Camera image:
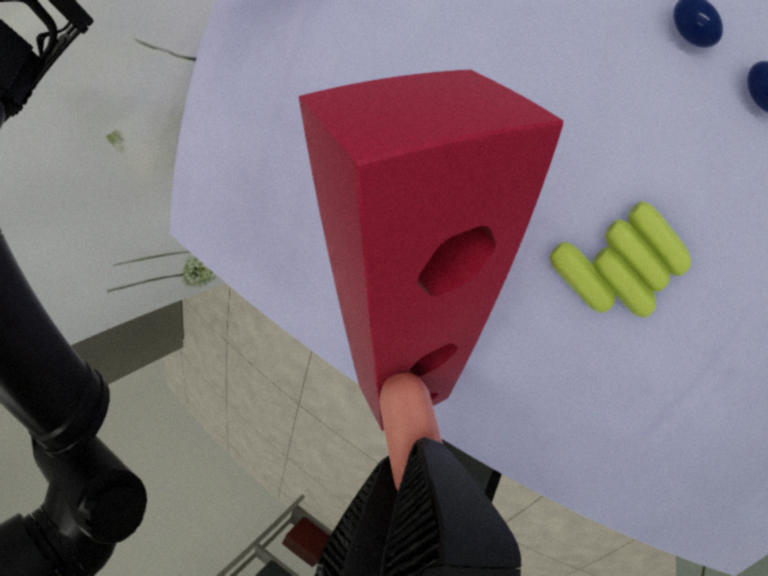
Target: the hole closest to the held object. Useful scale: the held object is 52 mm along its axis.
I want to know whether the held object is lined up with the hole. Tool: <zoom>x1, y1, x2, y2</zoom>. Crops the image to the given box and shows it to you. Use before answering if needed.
<zoom>320, 300, 510, 490</zoom>
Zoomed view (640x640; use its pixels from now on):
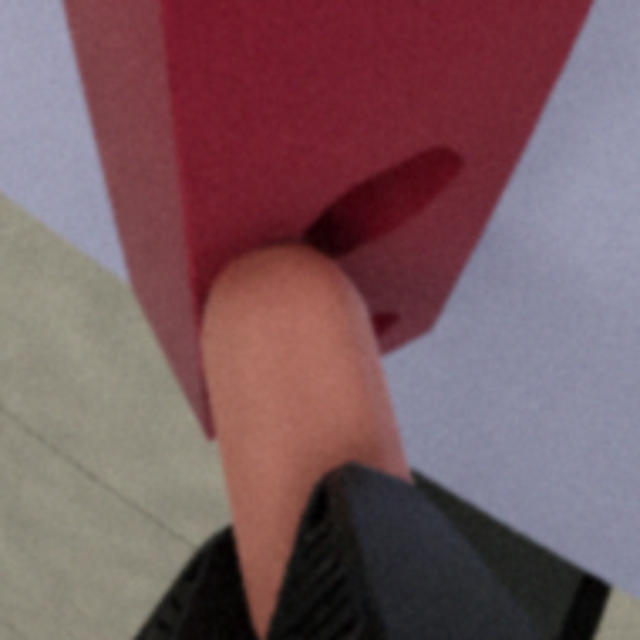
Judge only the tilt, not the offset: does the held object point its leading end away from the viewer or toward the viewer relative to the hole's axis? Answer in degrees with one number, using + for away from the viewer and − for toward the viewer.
10.2
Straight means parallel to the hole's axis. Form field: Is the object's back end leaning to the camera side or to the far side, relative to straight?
The back end leans 10.2° to the camera side.
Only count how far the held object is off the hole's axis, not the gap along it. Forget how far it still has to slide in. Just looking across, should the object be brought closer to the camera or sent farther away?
farther away
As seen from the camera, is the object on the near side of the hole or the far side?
near
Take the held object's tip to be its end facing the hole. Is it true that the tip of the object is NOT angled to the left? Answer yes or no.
yes
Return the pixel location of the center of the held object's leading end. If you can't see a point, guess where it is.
(271, 267)
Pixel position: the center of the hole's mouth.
(380, 207)
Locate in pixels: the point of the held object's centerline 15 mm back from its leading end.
(295, 376)
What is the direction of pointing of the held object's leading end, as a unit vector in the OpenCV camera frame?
[-0.17, -0.73, 0.66]
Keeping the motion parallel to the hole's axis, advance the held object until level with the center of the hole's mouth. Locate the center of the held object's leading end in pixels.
(264, 255)
